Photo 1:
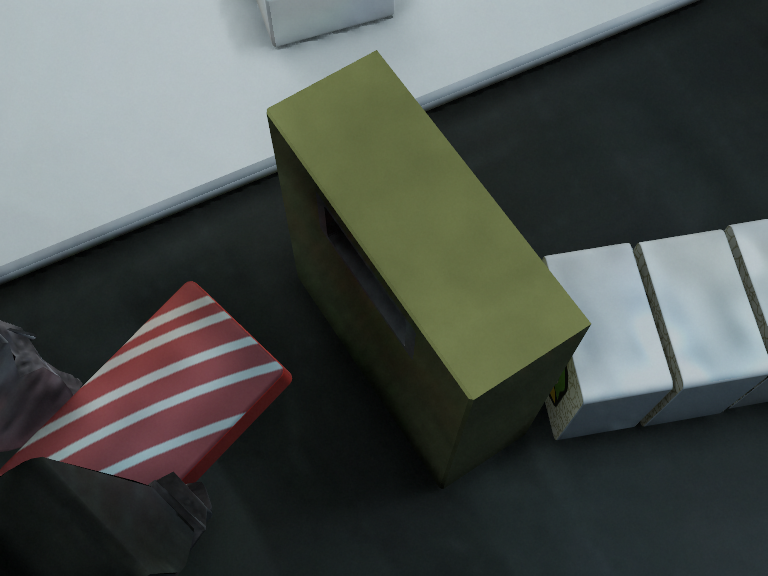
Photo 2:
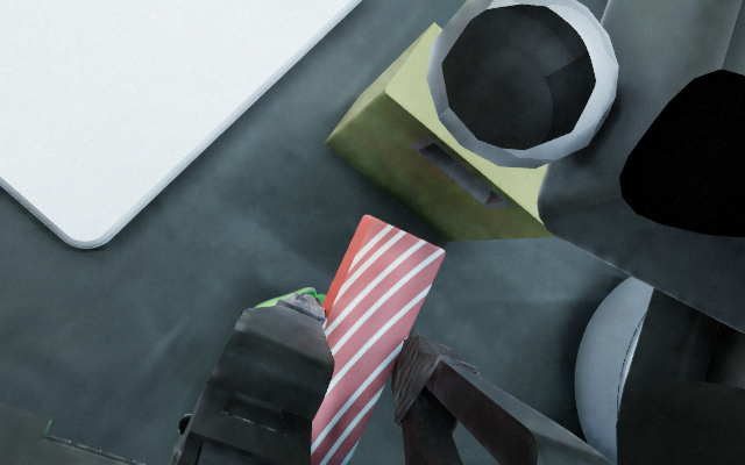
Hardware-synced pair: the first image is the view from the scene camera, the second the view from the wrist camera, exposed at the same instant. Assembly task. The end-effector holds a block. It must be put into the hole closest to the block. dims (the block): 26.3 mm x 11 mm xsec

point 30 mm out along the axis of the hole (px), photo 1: (231, 355)
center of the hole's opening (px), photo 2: (460, 175)
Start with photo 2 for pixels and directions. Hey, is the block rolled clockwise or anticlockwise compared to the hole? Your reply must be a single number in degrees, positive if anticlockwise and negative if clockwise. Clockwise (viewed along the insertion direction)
-4
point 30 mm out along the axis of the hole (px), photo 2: (408, 252)
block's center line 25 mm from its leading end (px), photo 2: (371, 305)
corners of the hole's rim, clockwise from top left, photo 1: (324, 205), (406, 322), (404, 346), (327, 236)
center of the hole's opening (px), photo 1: (364, 276)
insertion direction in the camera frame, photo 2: [0.56, -0.80, 0.20]
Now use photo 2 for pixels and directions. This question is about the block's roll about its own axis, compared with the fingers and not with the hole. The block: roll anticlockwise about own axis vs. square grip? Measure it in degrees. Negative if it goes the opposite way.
-5
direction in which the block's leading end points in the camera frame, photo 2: [0.42, -0.91, -0.02]
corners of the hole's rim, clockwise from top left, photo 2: (417, 150), (434, 142), (504, 201), (483, 204)
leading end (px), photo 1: (243, 328)
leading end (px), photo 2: (405, 231)
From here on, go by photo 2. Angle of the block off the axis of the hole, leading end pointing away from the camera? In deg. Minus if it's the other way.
-13
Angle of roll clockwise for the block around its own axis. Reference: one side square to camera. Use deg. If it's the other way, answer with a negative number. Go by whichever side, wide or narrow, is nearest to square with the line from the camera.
21
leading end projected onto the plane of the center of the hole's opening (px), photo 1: (353, 263)
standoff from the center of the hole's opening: 25 mm
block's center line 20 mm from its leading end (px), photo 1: (169, 404)
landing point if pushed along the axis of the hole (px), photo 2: (449, 167)
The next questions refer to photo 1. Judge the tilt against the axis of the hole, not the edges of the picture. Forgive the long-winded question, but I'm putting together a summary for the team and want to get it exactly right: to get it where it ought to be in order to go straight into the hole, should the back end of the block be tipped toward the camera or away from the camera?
Toward
